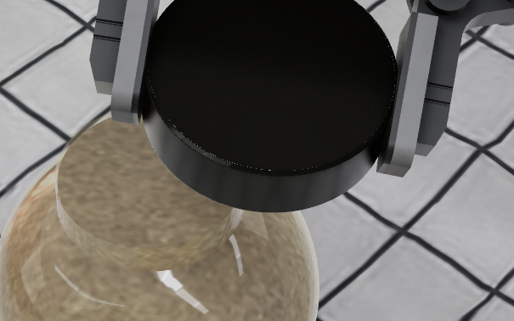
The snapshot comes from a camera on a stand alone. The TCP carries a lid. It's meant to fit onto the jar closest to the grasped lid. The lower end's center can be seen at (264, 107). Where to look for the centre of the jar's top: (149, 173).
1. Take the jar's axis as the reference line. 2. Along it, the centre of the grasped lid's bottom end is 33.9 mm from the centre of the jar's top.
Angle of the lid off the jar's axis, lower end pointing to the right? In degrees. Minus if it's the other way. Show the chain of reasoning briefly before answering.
Lower end at (264, 107)
10 mm back along its center line: (269, 84)
If it were straight, that would be at (265, 80)
The difference has a component of 3.3 px to the right
At about 4.0 px/mm, that's 3.3 / 4.0 = 0.8 mm
Its top leans asin(0.8 / 10) = 5° that way, so its lower end points to the left
Answer: -5

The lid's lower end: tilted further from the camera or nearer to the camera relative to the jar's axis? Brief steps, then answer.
Lower end at (264, 107)
10 mm back along its center line: (269, 84)
If it were straight, that would be at (265, 80)
The difference has a component of 4.4 px nearer to the camera
At about 2.85 px/mm, that's 4.4 / 2.85 = 1.5 mm
Its top leans asin(1.5 / 10) = 9° that way, so its lower end points further from the camera
Answer: further

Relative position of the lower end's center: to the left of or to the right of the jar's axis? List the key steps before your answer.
Lower end at (264, 107), jar at (149, 173)
Gap along the axis ≈ 33.9 mm
Pushed straight on, it lands at (263, 194)
Its miss has a component of 113.1 px to the right
Scale that way ≈ 3.68 px/mm
Offset = 113.1 / 3.68 = 30.7 mm
Answer: right

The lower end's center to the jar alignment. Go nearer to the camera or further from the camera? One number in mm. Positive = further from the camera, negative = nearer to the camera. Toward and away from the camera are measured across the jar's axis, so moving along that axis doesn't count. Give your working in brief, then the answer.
Lower end at (264, 107), jar at (149, 173)
Gap along the axis ≈ 33.9 mm
Pushed straight on, it lands at (263, 194)
Its miss has a component of 23.8 px nearer to the camera
Scale that way ≈ 2.77 px/mm
Offset = 23.8 / 2.77 = 8.6 mm
Answer: 8.6
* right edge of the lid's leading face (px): (386, 111)
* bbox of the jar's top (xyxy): [55, 104, 245, 247]
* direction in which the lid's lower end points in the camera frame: [-0.09, 0.54, 0.84]
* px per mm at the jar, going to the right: 3.7
